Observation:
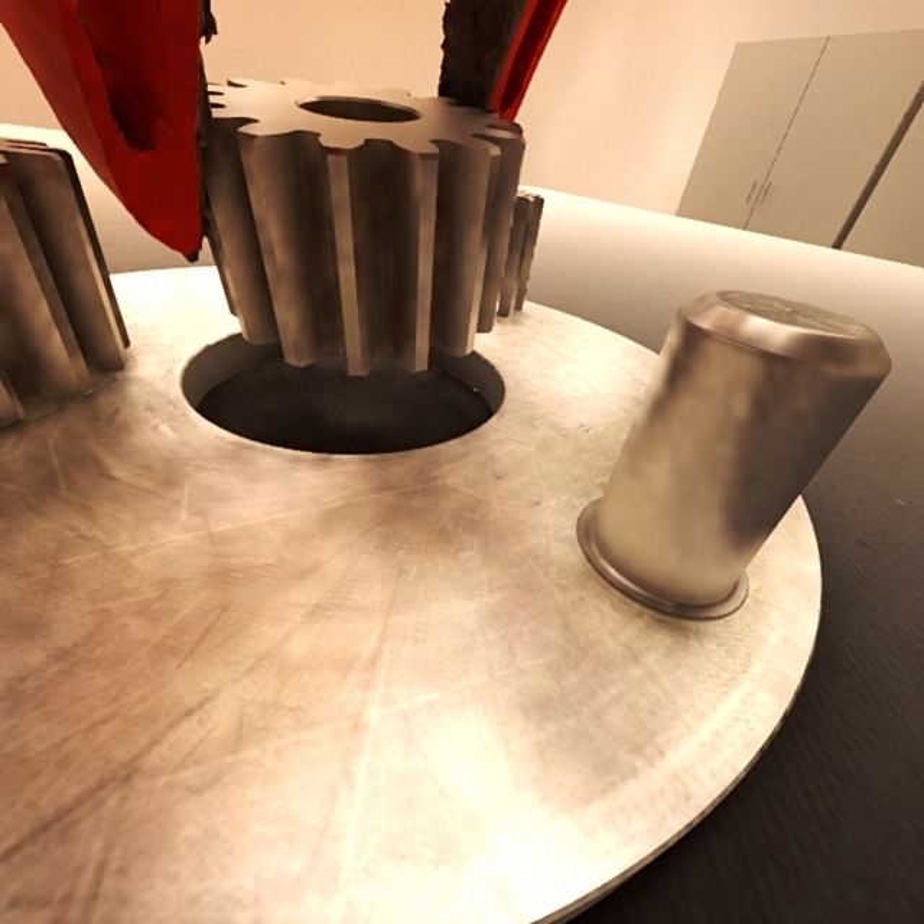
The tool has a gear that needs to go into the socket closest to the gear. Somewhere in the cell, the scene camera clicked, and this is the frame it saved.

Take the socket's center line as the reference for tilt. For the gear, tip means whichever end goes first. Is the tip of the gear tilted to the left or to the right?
The tip is tilted to the right.
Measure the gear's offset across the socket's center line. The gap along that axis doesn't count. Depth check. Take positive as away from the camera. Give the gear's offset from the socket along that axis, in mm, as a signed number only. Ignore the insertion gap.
+5.3
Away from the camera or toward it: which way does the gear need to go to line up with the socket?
toward
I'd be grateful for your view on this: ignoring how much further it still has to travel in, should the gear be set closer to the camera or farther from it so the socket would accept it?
closer
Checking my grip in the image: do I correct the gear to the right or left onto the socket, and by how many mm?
Left, 2.4 mm
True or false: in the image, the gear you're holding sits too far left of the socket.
False
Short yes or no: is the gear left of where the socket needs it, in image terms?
No
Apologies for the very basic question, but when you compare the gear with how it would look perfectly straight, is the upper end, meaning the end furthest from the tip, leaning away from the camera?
No
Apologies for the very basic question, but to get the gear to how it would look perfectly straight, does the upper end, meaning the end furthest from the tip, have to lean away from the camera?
Yes
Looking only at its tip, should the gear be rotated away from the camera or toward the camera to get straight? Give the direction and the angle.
Toward the camera, 11°
